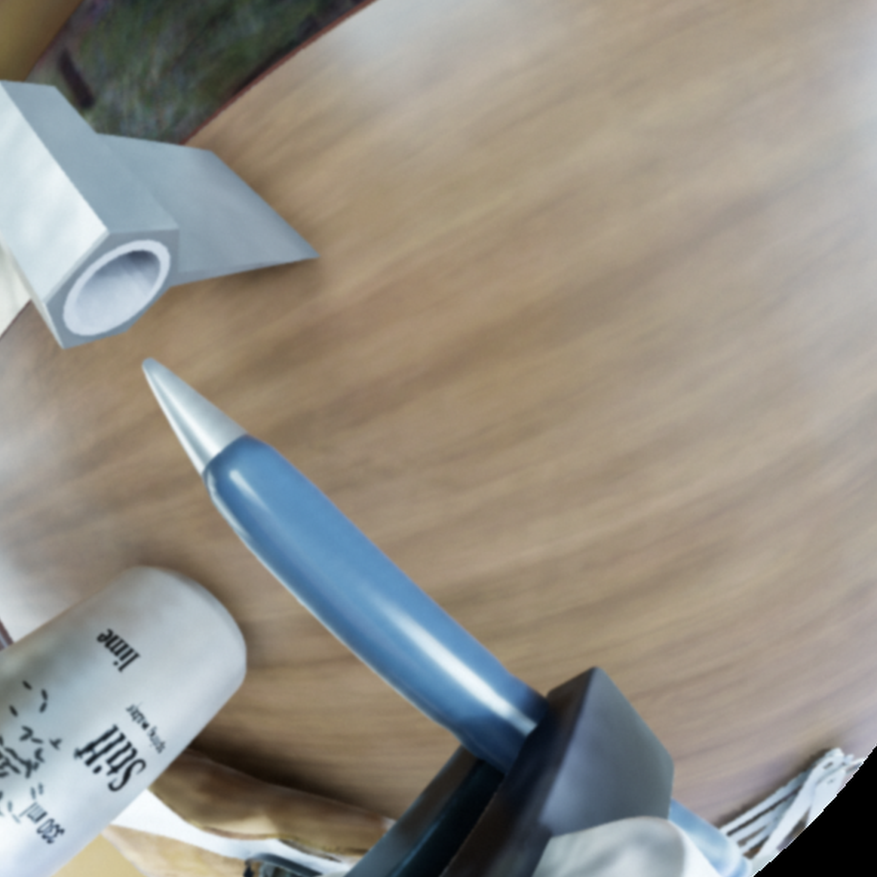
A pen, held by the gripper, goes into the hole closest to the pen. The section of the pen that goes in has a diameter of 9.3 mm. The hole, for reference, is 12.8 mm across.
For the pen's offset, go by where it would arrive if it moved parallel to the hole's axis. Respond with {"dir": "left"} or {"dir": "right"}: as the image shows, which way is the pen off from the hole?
{"dir": "left"}
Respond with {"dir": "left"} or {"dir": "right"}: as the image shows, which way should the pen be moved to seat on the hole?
{"dir": "right"}
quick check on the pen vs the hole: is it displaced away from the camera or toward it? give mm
away from the camera, 0.7 mm
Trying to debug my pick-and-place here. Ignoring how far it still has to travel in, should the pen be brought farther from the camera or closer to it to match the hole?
Closer
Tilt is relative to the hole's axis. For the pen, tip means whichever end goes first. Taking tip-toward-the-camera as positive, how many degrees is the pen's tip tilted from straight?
-4 degrees
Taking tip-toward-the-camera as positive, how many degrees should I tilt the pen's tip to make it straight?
4 degrees
